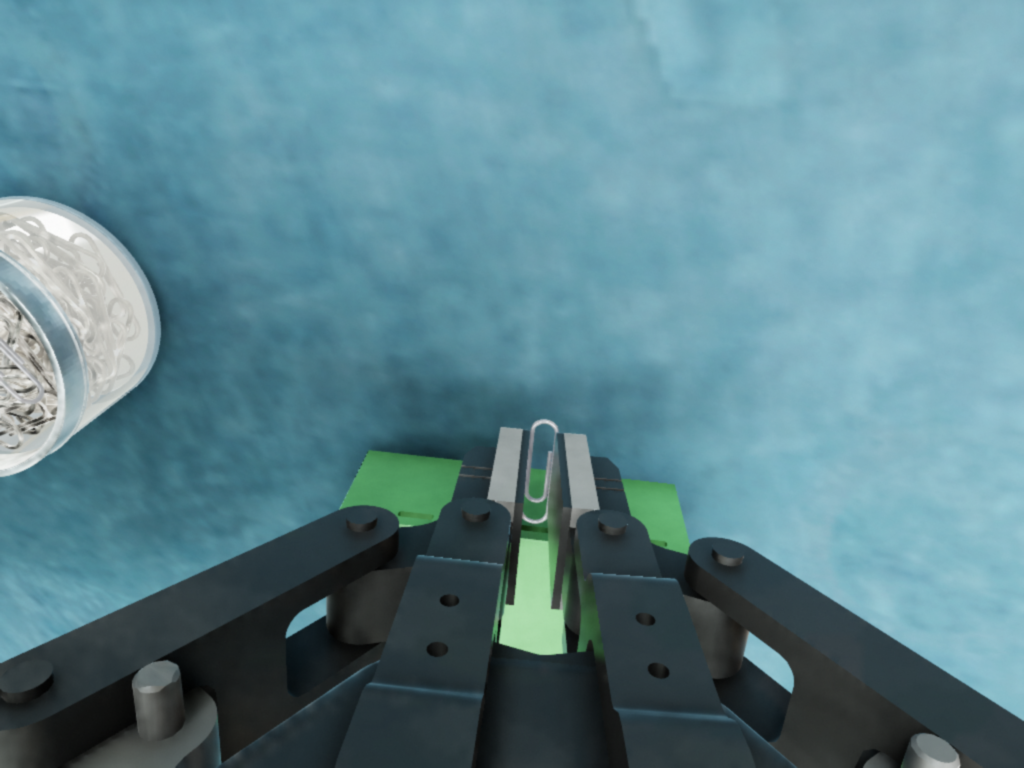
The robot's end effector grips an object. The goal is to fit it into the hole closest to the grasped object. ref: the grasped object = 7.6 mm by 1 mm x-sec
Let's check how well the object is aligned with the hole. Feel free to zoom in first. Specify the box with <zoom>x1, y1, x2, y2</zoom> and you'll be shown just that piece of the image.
<zoom>450, 420, 600, 570</zoom>
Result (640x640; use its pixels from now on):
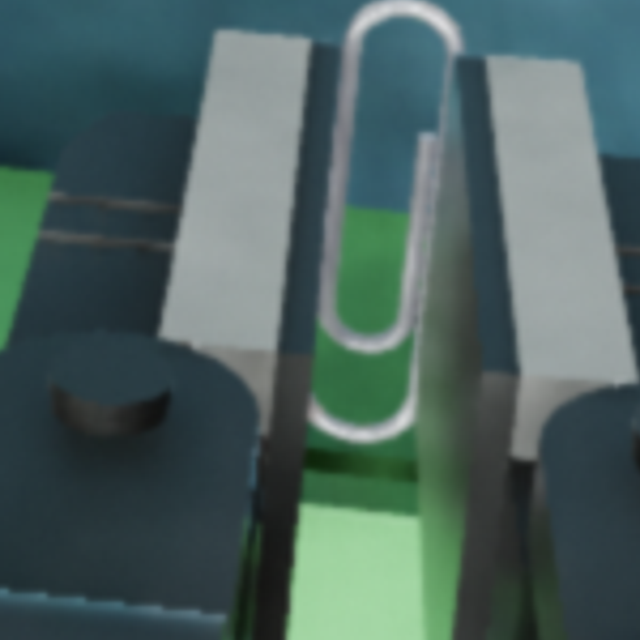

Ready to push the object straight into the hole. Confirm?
Not yet. Twist the object 5° anticlockwise, as seen from its tail end. Then push it straight in.

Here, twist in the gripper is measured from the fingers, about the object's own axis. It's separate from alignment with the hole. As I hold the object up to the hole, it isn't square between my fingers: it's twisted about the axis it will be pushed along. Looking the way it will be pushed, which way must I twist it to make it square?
Counterclockwise

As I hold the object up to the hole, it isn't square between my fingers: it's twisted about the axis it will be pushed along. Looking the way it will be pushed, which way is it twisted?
Clockwise
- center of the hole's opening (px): (350, 463)
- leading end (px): (352, 440)
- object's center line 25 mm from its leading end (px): (393, 61)
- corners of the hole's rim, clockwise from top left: (275, 444), (426, 461), (425, 484), (273, 466)
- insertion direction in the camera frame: [-0.09, 0.90, 0.43]
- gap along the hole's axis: 1.5 mm
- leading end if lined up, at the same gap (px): (352, 442)
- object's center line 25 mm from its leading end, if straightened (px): (399, 60)
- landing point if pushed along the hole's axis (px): (350, 461)
